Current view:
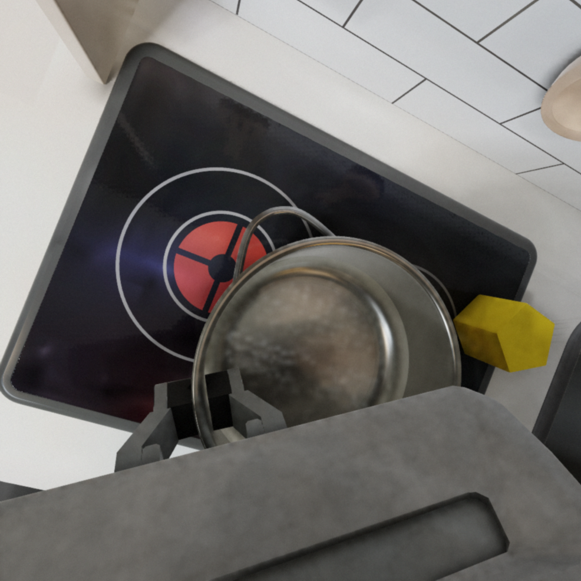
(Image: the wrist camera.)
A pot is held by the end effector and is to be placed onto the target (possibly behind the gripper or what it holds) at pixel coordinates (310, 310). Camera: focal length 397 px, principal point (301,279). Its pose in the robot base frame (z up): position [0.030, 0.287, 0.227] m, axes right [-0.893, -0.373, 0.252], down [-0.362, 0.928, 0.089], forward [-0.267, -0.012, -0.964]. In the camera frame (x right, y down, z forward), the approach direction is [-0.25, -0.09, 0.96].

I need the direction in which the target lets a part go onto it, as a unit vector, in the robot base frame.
[0.00, 0.00, -1.00]

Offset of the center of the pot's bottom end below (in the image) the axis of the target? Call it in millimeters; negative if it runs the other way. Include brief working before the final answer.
Leading end at (305,358), target at (310,310)
Gap along the axis ≈ 12.0 mm
Pushed straight on, it lands at (300,352)
Its miss has a component of 41.8 px toward the bottom of the picture
Scale that way ≈ 1.69 px/mm
Offset = 41.8 / 1.69 = 24.7 mm
=> 24.7

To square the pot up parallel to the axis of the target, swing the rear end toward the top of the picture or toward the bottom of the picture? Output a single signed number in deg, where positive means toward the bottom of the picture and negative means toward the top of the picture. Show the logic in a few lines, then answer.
Leading end at (305,358)
50 mm back along its center line: (337,376)
If it were straight, that would be at (335,391)
The difference has a component of 14.2 px toward the top of the picture
At about 2.25 px/mm, that's 14.2 / 2.25 = 6.3 mm
Its rear end leans asin(6.3 / 50) = 7° that way, so its leading end points toward the bottom of the picture
=> 7

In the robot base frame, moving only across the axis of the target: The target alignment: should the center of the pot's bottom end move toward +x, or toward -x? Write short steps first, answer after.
Move to the right ≈ 6.3 mm, along [-0.92, -0.39, 0.00]
Move toward the bottom of the picture ≈ -24.7 mm, along [-0.39, 0.92, 0.00]
x: 6.3 × -0.92 + -24.7 × -0.39 = 3.8 mm
=> +x

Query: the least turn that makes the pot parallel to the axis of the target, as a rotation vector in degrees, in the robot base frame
[-7, -2, 0]

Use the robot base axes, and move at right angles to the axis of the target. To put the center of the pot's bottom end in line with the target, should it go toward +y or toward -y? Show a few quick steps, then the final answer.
Move to the right ≈ 6.3 mm, along [-0.92, -0.39, 0.00]
Move toward the bottom of the picture ≈ -24.7 mm, along [-0.39, 0.92, 0.00]
y: 6.3 × -0.39 + -24.7 × 0.92 = -25.2 mm
=> -y

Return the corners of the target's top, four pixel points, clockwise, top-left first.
(143,52), (533,253), (435,502), (5,388)

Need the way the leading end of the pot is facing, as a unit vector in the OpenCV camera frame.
[-0.26, 0.04, 0.96]
